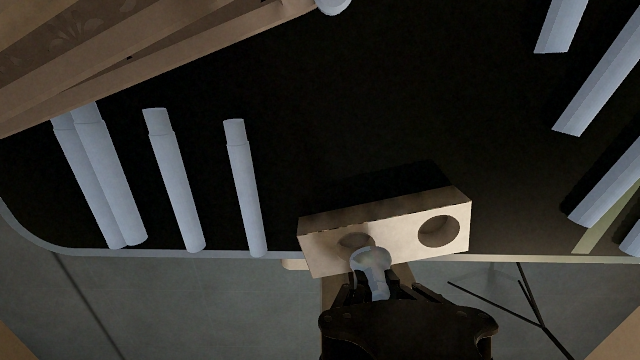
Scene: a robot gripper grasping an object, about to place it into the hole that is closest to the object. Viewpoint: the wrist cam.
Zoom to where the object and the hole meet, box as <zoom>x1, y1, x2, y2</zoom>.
<zoom>300, 210, 430, 340</zoom>
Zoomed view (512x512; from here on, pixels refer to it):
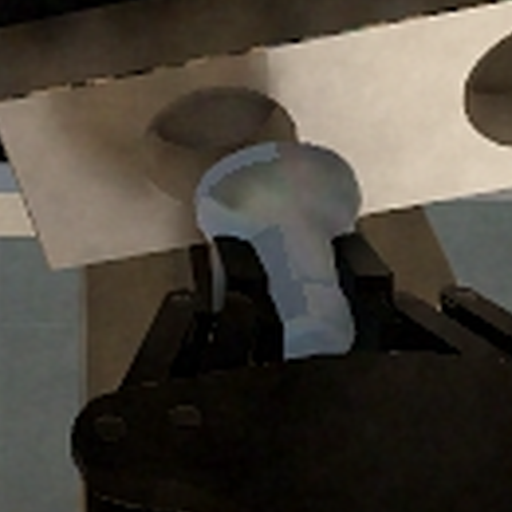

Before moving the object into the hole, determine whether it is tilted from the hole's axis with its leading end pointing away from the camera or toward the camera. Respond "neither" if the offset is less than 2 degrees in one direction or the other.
toward

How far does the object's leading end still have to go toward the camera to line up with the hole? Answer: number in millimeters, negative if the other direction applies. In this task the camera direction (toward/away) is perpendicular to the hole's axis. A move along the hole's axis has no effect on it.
0
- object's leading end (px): (275, 194)
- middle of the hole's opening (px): (219, 148)
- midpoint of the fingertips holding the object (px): (286, 275)
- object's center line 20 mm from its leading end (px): (295, 280)
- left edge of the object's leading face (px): (196, 207)
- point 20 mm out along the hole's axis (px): (233, 215)
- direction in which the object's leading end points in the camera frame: [-0.02, -0.57, 0.82]
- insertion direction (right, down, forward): [-0.01, -0.44, 0.90]
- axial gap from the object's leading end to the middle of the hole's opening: 17 mm
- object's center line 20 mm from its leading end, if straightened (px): (297, 271)
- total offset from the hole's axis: 10 mm
